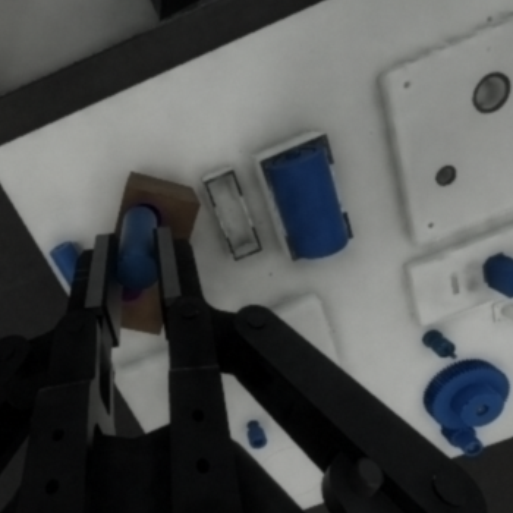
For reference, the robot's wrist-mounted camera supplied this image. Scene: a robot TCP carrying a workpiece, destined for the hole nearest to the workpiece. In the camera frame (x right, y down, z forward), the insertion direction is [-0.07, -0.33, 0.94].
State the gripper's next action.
Swing the workpiece's back end 4.6 degrees nearer to the camera, pivoting on its leading end. Shift the workpiece 2.4 mm to the right. Then slide it straight in.
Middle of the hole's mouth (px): (145, 219)
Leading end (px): (140, 221)
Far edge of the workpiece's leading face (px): (138, 235)
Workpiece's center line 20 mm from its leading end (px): (139, 238)
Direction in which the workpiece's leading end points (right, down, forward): [-0.08, -0.40, 0.91]
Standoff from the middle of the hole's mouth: 4.2 mm
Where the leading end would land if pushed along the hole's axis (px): (140, 218)
